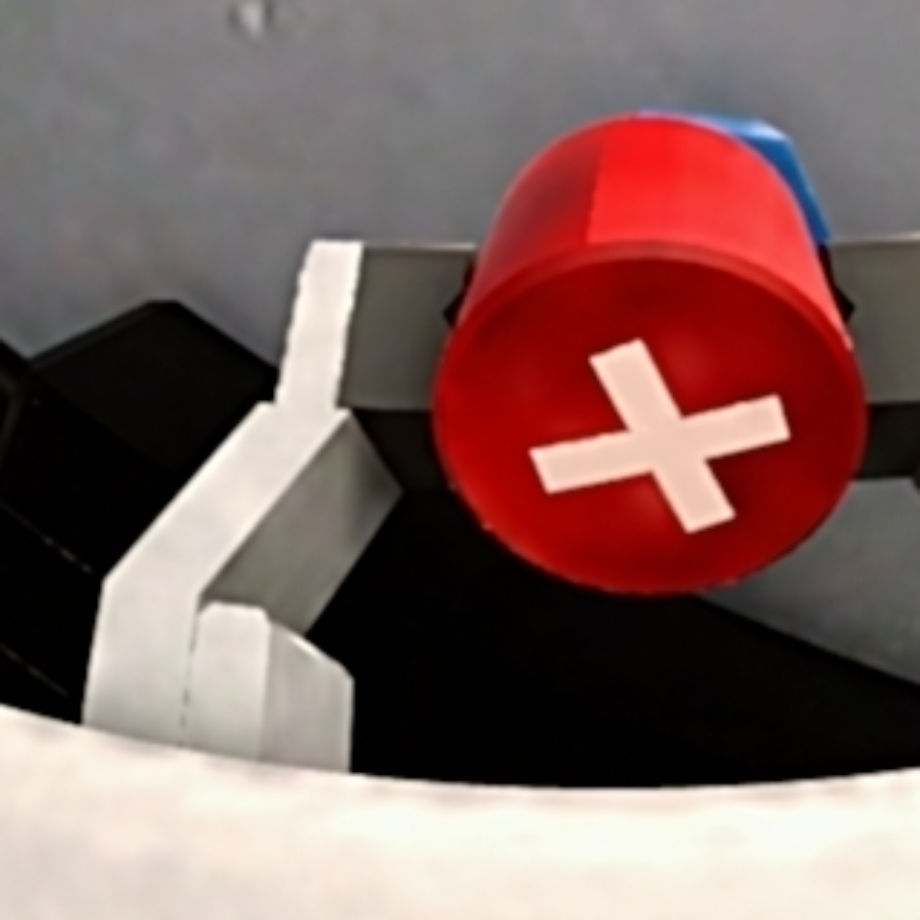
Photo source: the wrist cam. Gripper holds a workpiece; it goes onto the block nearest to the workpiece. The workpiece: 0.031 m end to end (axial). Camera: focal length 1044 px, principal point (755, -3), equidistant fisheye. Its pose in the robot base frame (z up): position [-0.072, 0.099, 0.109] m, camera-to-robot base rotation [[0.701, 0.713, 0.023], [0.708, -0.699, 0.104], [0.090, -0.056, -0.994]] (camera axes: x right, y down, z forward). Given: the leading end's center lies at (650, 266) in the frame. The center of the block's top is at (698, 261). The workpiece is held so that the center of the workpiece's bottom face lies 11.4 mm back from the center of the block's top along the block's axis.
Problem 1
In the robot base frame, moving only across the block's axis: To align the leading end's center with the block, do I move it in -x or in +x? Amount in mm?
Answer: 4.9 mm +x
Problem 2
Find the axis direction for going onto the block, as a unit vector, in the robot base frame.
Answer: [0.00, 0.00, -1.00]
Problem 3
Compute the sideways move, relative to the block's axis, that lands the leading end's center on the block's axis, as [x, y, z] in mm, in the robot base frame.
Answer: [4.9, 2.3, 0.0]
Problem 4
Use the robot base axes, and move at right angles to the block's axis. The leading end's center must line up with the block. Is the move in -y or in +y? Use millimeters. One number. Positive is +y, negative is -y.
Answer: 2.3
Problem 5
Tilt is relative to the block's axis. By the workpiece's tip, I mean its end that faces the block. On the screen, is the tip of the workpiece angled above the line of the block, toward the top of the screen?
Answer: Yes
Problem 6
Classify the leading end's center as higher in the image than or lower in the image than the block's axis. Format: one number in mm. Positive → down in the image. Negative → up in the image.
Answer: -1.9
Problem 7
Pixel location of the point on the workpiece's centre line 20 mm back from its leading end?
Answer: (649, 368)
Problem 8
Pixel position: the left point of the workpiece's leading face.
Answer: (491, 264)
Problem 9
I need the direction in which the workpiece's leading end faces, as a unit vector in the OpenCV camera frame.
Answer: [-0.09, -0.16, 0.98]
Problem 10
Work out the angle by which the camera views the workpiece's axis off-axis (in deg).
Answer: 24
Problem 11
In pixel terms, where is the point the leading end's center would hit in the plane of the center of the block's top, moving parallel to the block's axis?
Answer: (651, 245)
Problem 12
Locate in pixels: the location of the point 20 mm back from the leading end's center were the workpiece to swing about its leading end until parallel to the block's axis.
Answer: (647, 316)
